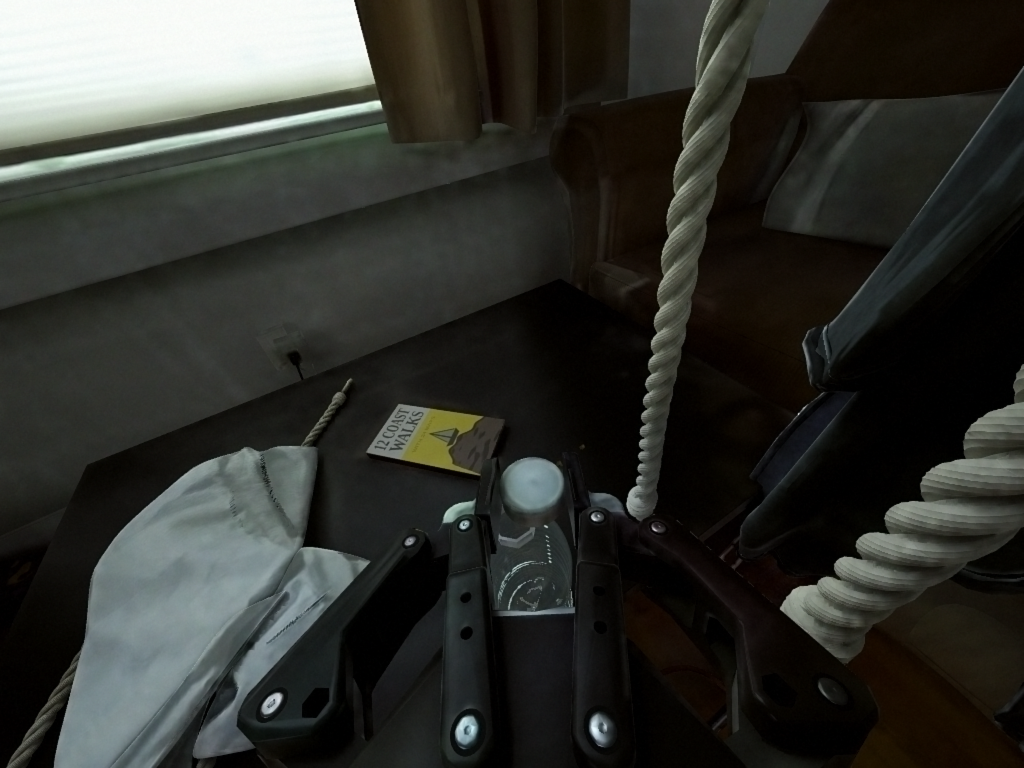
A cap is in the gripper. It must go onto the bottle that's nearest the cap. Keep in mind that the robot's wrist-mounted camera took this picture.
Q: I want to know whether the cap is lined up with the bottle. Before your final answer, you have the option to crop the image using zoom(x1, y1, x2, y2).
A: zoom(470, 410, 620, 560)
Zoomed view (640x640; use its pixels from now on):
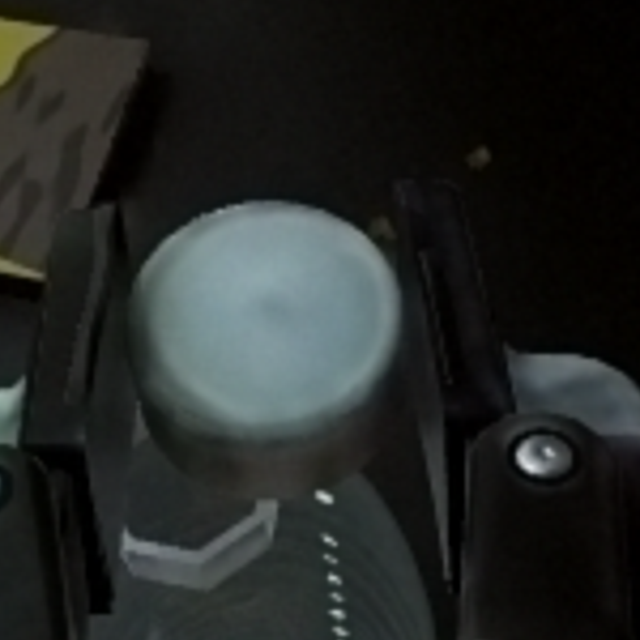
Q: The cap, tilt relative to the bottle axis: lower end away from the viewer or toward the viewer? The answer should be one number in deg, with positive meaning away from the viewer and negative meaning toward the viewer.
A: -4
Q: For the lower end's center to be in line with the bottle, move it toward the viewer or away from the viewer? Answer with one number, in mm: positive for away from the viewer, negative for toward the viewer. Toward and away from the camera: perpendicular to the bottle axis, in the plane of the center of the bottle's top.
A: 5.4
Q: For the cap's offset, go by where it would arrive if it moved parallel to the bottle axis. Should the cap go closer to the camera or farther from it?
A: Farther
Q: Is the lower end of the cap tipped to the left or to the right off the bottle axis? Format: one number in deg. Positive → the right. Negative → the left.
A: 0
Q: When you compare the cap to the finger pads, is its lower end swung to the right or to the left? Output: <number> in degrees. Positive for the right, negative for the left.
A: 1
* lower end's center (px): x=271, y=372
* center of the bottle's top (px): x=183, y=465
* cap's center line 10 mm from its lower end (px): x=262, y=319
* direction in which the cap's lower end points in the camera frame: [0.13, 0.77, 0.63]
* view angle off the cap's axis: 32°
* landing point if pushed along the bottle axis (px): x=288, y=485
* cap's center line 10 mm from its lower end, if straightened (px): x=264, y=325
